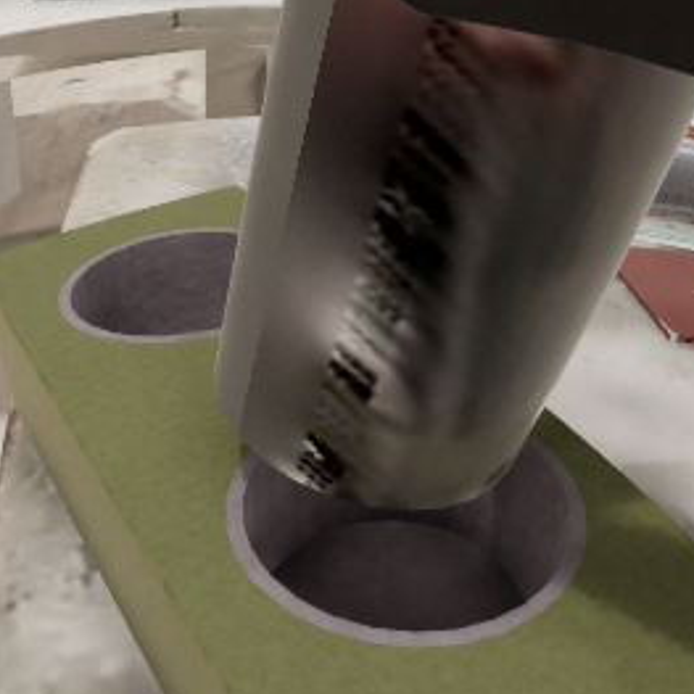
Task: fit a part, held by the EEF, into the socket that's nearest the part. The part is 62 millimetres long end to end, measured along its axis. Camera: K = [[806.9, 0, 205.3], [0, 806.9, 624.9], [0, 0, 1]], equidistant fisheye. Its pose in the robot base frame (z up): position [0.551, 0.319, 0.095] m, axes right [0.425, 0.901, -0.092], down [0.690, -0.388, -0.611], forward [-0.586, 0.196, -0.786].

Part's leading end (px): (371, 394)
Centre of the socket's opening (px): (410, 500)
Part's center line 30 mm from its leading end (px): (460, 143)
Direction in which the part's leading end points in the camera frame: [-0.13, 0.53, 0.84]
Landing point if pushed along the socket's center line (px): (368, 448)
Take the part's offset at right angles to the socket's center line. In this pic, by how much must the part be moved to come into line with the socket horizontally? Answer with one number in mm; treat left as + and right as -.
-5.1 mm
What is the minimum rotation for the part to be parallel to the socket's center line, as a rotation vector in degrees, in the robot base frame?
[9, -10, 0]
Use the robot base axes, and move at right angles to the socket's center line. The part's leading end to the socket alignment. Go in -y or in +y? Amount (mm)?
-y, 0.8 mm
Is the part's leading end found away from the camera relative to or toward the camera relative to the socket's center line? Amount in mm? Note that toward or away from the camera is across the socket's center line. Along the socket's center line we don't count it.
Away, 7.8 mm
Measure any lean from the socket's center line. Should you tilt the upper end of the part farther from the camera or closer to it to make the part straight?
farther
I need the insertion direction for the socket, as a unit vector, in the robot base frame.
[0.00, 0.00, -1.00]
